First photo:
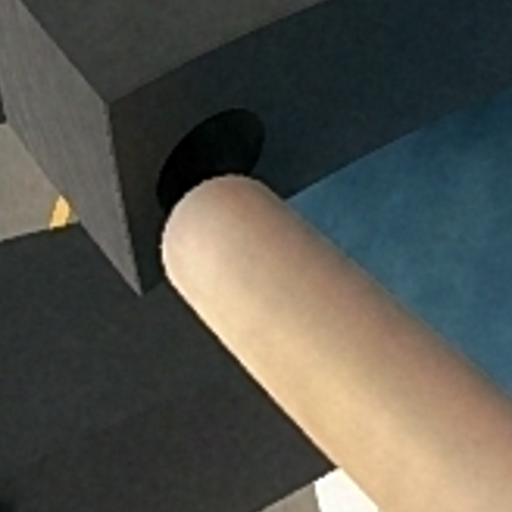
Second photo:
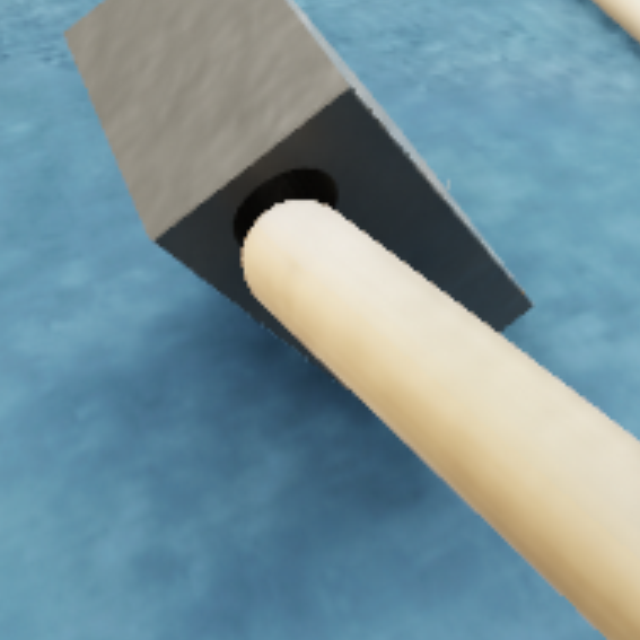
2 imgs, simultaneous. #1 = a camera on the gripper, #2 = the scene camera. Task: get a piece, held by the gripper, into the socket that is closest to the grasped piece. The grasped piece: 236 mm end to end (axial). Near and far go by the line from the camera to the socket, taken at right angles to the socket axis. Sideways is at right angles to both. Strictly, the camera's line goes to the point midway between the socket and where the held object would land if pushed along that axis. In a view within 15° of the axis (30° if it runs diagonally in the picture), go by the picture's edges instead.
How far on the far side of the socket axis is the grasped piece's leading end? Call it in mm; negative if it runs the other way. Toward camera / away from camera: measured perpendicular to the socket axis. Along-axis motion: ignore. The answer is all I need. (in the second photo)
-3.9
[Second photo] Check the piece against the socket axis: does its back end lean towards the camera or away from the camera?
towards
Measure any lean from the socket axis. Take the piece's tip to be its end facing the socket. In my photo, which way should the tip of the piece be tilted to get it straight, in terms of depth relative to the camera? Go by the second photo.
Toward the camera
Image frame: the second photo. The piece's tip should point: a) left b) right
b
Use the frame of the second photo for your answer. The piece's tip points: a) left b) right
a
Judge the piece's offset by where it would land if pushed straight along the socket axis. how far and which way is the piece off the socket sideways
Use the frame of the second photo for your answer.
2.8 mm left
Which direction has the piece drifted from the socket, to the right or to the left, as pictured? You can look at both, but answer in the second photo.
It has drifted to the left.
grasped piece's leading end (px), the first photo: (205,221)
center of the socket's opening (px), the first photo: (211,165)
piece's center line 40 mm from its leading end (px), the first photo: (385,403)
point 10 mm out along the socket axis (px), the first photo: (253,209)
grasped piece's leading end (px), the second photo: (276,238)
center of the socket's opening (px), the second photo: (286,211)
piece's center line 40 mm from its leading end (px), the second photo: (495,437)
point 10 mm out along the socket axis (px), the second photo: (317,265)
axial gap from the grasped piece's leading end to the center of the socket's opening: 5.9 mm
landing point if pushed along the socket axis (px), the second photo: (259,206)
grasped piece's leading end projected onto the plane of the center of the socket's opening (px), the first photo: (181,194)
